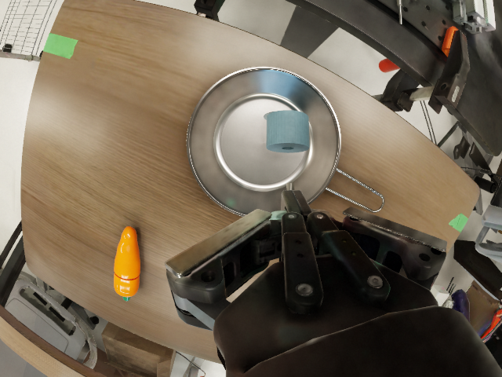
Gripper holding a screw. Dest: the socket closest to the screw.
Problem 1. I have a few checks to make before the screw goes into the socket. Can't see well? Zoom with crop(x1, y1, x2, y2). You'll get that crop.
crop(240, 110, 340, 210)
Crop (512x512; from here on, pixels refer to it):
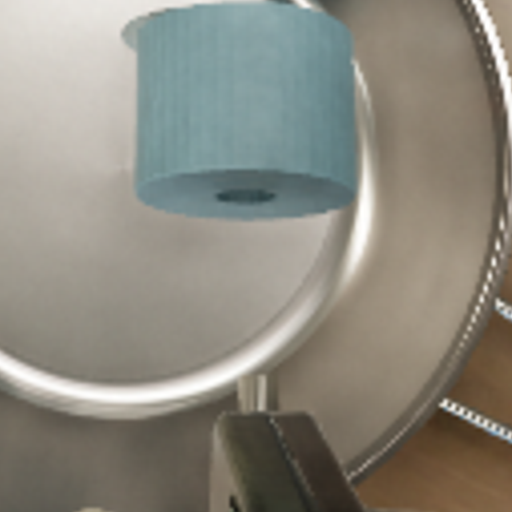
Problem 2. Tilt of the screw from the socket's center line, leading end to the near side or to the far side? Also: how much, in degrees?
2 deg to the far side
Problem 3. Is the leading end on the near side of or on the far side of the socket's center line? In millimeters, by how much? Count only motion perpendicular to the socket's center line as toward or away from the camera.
Unclear from this view: somewhere between 8.0 mm to the near side and 3.0 mm to the far side. A closer look or another angle would help.
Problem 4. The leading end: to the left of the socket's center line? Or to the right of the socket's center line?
right
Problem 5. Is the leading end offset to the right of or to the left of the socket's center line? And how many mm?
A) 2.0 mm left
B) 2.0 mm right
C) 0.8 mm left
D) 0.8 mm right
B
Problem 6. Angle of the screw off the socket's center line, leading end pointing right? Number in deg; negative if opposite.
-3
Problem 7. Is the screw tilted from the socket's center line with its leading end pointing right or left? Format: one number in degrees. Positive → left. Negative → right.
+3
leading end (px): [258, 375]
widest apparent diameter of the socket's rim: 61 px
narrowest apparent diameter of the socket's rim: 14 px
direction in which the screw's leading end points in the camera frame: [-0.03, -0.99, 0.10]
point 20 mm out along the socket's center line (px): [245, 335]
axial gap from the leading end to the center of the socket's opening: 25.5 mm
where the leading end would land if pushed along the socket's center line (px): [259, 198]
